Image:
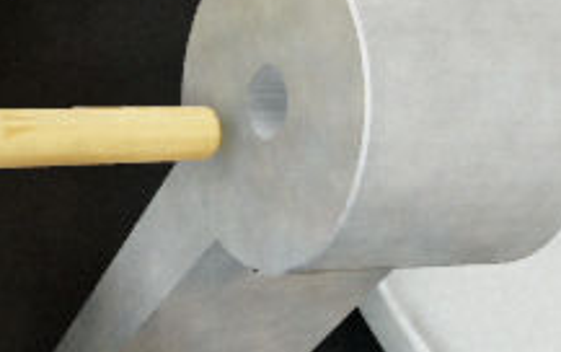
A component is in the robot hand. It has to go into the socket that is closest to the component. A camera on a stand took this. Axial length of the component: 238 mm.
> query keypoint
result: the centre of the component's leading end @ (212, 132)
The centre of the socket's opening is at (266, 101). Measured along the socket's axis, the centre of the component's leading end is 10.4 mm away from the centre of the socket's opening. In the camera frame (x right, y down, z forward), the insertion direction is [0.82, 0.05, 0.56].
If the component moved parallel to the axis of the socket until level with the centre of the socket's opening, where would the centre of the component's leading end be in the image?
(276, 132)

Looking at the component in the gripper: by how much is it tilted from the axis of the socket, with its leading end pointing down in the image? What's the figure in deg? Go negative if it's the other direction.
-1

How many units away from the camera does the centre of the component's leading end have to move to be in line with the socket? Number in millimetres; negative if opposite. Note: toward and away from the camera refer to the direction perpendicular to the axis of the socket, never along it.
2.5

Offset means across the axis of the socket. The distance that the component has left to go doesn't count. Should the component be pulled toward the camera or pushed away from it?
pushed

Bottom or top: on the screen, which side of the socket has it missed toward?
bottom

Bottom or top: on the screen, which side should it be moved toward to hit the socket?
top

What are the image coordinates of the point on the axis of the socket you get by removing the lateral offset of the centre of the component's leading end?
(203, 100)

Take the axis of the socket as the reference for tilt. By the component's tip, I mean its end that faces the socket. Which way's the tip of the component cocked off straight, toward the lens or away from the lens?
Toward

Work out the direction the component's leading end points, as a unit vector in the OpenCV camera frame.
[0.87, 0.03, 0.49]
